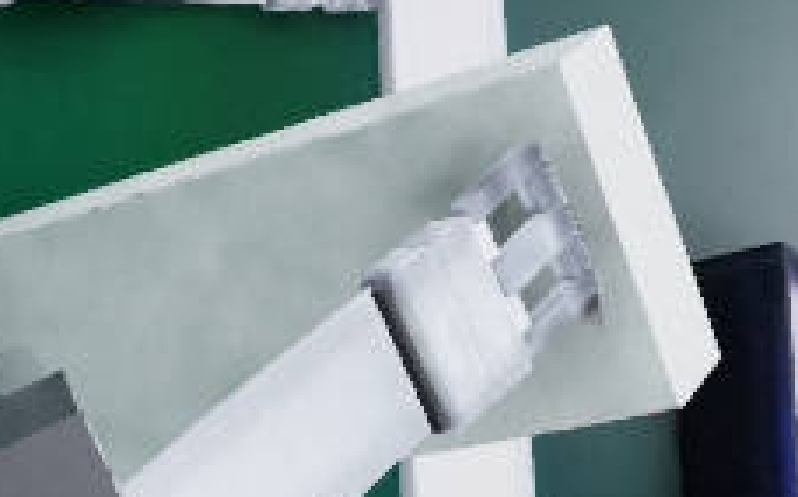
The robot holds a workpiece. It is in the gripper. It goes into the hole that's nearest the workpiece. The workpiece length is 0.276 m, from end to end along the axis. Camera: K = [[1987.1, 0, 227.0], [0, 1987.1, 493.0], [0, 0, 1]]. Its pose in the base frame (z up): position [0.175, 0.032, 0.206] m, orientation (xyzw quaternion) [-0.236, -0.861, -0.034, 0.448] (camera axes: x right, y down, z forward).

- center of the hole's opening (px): (567, 243)
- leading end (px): (568, 213)
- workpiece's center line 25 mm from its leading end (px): (455, 309)
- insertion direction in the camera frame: [0.49, -0.44, 0.76]
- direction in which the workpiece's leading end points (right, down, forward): [0.61, -0.52, 0.60]
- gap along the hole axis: 4.6 mm
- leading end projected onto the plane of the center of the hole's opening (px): (581, 200)
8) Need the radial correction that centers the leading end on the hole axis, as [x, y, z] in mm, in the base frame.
[0.0, 4.7, -3.7]
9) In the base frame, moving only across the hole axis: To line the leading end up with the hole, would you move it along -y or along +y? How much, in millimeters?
4.7 mm +y
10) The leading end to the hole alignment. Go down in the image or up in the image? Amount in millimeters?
5.9 mm down
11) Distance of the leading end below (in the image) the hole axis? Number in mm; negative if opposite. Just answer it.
-5.9
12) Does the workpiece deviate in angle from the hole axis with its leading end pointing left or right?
right
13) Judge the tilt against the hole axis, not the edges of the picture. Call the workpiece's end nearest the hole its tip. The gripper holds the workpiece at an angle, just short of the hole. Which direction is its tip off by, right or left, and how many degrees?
Right, 9 degrees
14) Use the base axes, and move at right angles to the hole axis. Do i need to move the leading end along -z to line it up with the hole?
yes
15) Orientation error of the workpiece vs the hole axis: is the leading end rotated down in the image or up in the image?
up
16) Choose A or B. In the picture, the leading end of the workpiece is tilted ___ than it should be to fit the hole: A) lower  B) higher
B
